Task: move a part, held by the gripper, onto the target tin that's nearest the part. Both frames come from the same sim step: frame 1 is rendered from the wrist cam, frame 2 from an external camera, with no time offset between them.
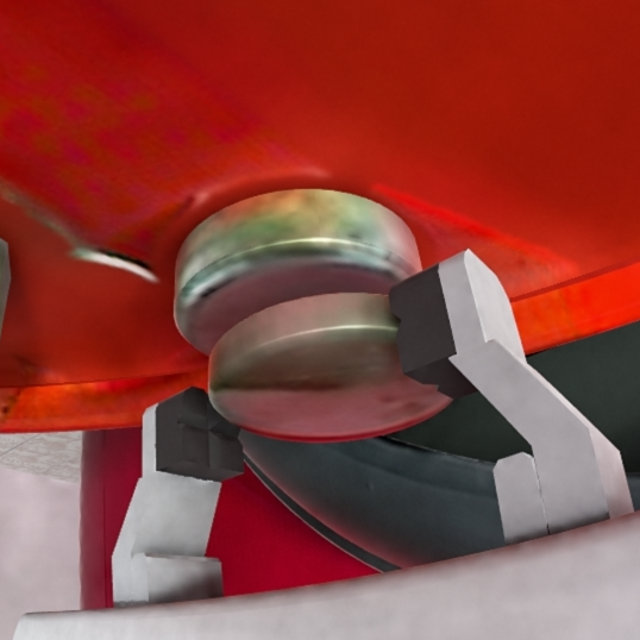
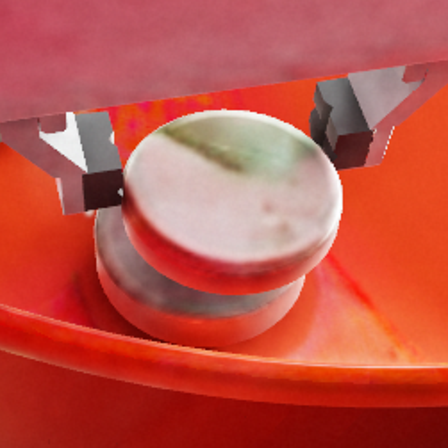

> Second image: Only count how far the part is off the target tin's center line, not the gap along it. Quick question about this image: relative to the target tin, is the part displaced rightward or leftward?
It's displaced rightward.

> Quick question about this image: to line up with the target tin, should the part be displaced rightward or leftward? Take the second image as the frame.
It should be displaced leftward.

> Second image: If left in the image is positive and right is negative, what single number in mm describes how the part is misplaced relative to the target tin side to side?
-6.2 mm

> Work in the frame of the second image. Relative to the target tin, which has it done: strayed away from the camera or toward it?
toward

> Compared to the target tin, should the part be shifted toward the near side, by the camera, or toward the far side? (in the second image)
Toward the far side, 1.6 mm.

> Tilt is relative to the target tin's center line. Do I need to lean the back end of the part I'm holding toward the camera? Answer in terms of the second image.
Yes.

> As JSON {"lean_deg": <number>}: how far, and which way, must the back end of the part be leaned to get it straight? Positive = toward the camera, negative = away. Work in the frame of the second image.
{"lean_deg": 2.8}

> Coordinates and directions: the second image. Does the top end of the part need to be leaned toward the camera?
Yes
